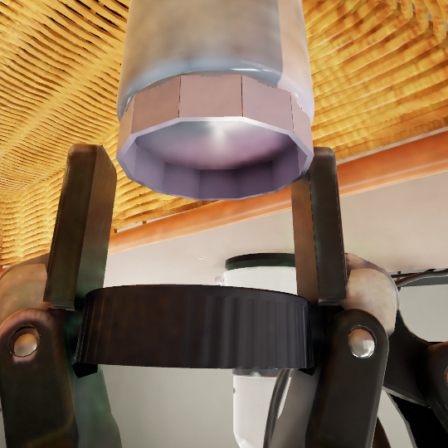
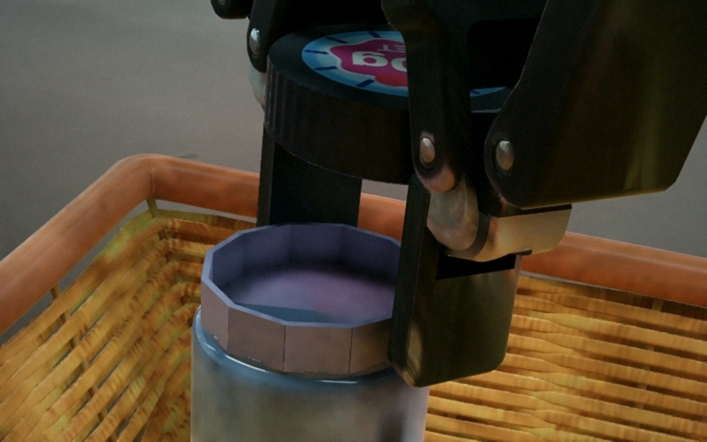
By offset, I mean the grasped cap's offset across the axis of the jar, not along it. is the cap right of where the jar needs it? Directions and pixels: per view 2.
yes
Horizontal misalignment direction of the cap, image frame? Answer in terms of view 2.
right
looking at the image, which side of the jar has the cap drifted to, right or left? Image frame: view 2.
right
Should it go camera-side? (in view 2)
Yes.
